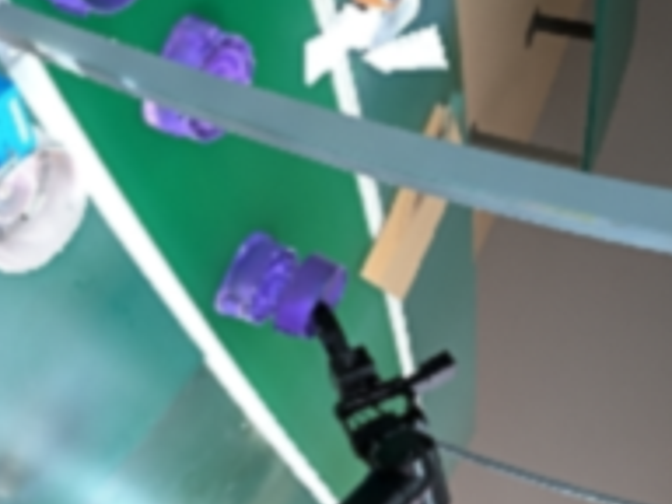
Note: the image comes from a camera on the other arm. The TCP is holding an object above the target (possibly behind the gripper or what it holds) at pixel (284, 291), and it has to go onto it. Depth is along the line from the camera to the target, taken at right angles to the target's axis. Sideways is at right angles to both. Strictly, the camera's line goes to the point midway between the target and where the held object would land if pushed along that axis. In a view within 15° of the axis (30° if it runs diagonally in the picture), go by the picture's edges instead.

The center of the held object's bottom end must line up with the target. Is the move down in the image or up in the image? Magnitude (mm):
Can't tell exactly from this view: somewhere between 7.0 mm up and 15.0 mm down. A closer look or another angle would help.

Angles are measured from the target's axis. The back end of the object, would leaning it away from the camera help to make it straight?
No

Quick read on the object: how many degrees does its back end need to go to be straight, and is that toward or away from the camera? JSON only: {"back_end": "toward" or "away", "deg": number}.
{"back_end": "toward", "deg": 4}
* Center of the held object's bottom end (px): (297,290)
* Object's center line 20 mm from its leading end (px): (309,296)
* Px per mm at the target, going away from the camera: 0.2
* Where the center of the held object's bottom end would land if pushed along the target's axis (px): (287,286)
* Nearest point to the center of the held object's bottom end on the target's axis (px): (294,295)
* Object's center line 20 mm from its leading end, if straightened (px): (309,295)
